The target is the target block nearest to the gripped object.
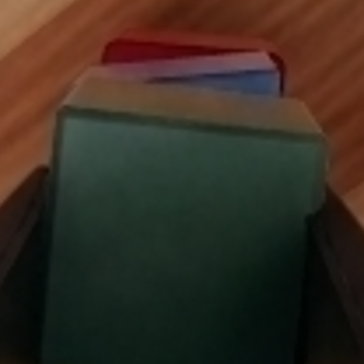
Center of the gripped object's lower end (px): (181, 197)
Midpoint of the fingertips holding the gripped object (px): (170, 188)
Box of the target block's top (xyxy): [65, 68, 298, 300]
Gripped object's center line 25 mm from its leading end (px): (178, 248)
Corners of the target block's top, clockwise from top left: (65, 84), (279, 68), (298, 286), (82, 300)
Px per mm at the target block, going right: 7.4
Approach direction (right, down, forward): [0.06, 0.01, 1.00]
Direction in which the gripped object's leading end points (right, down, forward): [0.05, 0.00, 1.00]
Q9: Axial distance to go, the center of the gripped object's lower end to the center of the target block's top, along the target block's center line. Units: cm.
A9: Can't tell exactly when looking along the axis: probably 0.00 to 1.20 cm. A look from the side would settle it.
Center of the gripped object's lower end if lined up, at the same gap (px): (179, 196)
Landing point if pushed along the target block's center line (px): (182, 185)
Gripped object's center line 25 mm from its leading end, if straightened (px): (176, 245)
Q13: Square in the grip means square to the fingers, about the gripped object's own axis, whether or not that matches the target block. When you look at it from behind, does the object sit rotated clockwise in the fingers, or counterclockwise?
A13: clockwise
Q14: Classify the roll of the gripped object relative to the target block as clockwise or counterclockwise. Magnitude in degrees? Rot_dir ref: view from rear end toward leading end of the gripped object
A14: Clockwise, 11°
